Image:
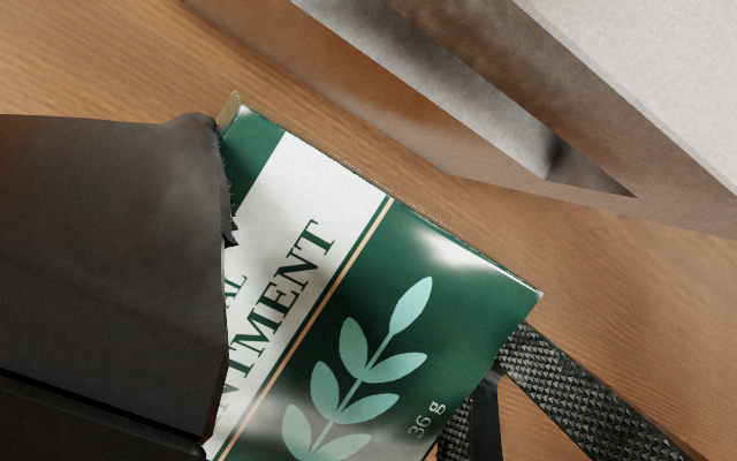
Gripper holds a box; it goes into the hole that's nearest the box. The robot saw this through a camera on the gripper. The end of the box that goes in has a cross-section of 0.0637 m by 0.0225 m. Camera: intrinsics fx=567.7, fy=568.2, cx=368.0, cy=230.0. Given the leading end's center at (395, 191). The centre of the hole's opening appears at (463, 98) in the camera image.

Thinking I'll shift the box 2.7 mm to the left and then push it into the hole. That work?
No. That move goes the wrong way. Swing the box's rear end 4 degrees to the right and 7 degrees toward the viewer, pivoting on its leading end. Shift the box 2.7 mm to the right. Then push it straight in.
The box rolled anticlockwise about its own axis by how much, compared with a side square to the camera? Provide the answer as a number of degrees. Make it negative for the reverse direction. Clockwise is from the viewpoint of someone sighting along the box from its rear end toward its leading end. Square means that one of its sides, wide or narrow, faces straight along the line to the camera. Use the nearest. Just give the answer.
-24
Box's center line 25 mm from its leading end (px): (321, 305)
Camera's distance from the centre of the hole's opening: 10.5 cm
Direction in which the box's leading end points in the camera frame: [0.54, -0.83, -0.12]
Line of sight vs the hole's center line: 74 degrees
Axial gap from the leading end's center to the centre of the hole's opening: 20.3 mm
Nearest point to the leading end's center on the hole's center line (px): (408, 198)
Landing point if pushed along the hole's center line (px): (450, 91)
